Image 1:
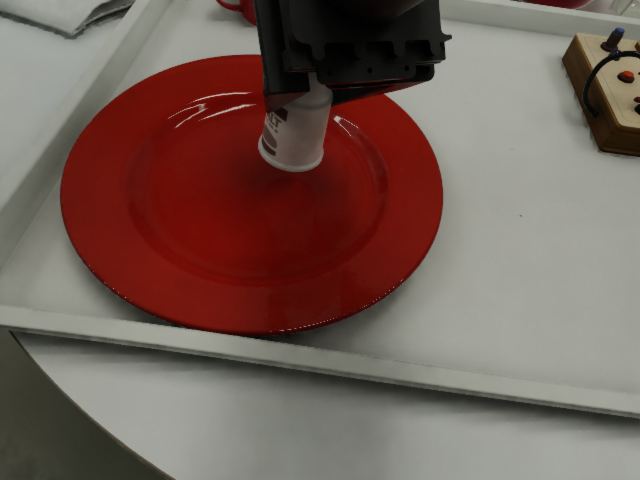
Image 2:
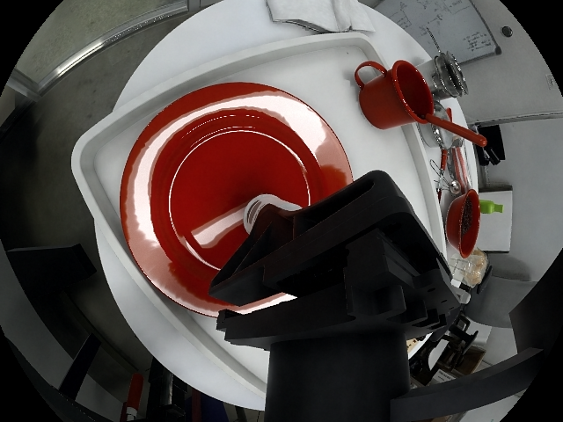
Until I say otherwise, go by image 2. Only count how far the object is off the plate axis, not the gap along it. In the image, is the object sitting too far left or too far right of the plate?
Right

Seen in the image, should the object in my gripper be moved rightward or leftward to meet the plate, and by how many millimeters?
Leftward, 20 mm

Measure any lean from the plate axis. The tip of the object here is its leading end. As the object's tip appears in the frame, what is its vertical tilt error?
Tip tilted up

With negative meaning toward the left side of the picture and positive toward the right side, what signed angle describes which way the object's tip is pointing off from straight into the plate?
-6°

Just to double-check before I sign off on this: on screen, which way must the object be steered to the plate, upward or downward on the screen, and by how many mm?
Upward, 7 mm

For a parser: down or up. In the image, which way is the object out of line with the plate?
down
